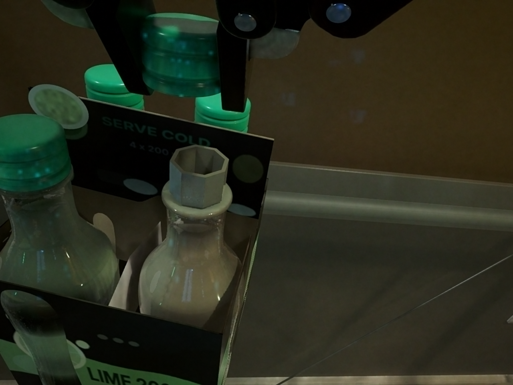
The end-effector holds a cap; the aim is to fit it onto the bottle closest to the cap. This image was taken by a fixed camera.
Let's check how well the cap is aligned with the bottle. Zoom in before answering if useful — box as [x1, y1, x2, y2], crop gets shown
[60, 0, 270, 210]
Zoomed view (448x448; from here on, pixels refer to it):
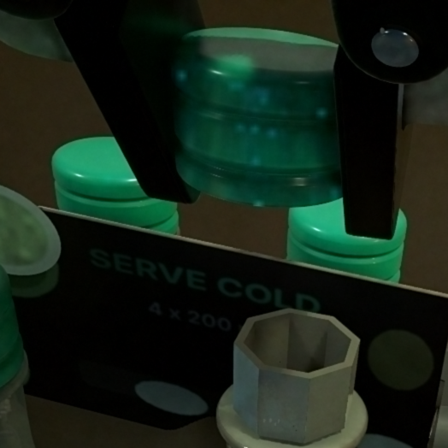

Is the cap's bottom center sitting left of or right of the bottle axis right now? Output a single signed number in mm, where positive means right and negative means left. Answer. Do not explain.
-5.7

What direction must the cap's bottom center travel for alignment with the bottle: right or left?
Right
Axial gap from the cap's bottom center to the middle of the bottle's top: 26.8 mm
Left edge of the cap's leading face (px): x=176, y=164
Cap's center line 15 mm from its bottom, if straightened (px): x=272, y=64

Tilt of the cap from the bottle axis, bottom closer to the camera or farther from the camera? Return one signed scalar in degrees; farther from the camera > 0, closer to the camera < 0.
-0.7

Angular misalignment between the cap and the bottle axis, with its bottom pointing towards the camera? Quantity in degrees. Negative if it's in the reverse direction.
0.7

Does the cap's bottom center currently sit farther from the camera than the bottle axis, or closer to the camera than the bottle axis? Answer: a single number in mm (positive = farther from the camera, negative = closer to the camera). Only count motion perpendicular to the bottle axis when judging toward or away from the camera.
2.6

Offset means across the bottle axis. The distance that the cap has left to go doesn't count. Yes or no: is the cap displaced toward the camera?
No
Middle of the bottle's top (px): x=298, y=341
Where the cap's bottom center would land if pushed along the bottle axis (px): x=263, y=330
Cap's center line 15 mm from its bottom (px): x=272, y=64
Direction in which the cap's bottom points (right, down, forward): [-0.15, 0.79, 0.59]
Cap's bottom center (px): x=268, y=174
